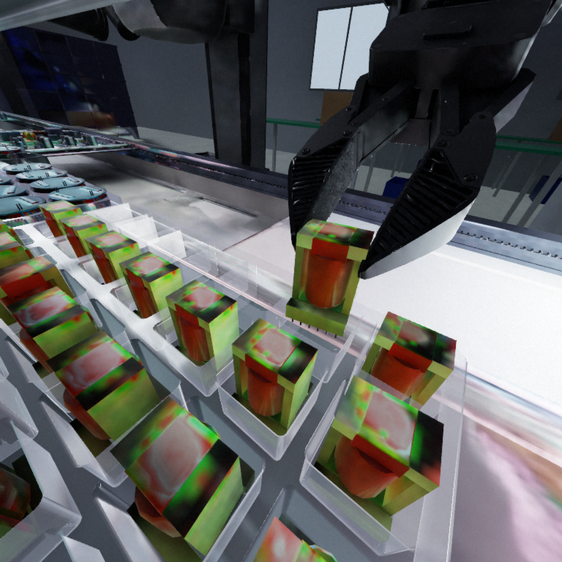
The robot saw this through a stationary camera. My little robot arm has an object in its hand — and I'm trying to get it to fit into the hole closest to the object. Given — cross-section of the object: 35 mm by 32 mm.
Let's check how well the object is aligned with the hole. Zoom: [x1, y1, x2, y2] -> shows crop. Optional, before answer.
[250, 160, 480, 390]
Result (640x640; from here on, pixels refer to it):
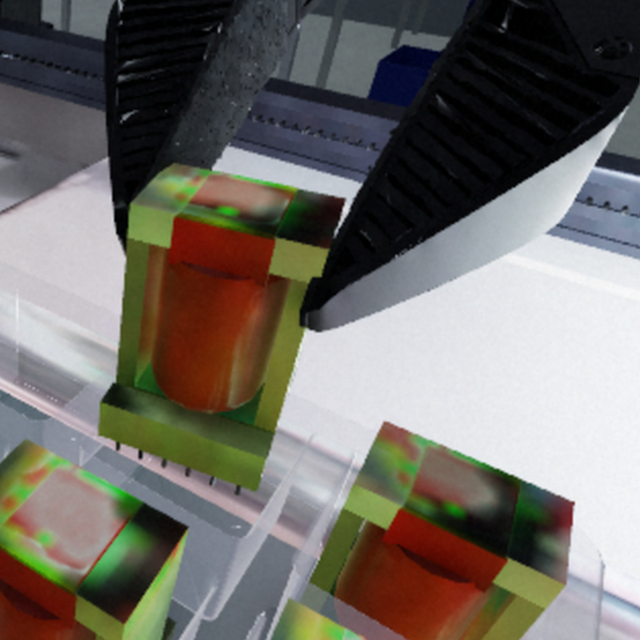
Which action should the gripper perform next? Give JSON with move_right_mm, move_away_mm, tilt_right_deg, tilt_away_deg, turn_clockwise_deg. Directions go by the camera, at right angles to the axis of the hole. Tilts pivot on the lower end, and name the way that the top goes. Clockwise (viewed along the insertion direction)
{"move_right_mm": 0.9, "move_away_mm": 0.7, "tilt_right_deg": 1, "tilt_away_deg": 1, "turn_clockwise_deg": 11}
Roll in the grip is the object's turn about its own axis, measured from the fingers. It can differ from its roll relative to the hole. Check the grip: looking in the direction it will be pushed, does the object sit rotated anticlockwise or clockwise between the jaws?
It sits rotated anticlockwise between the jaws.
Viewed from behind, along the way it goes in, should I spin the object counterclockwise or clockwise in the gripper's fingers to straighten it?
clockwise
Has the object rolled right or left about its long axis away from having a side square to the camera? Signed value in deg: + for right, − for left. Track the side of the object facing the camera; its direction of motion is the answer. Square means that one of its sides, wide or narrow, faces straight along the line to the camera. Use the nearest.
-9.7
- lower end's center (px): (198,423)
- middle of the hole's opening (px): (200,433)
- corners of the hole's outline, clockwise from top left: (71,442), (167,353), (321,425), (244,543)
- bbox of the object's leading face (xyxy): [114, 364, 273, 496]
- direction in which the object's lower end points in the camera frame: [-0.03, 0.79, 0.61]
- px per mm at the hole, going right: 4.7
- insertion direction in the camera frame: [-0.06, 0.80, 0.59]
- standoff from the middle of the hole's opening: 3 mm
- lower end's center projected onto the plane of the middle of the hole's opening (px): (195,434)
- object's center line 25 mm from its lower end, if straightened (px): (219,329)
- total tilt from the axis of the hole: 1.9 degrees
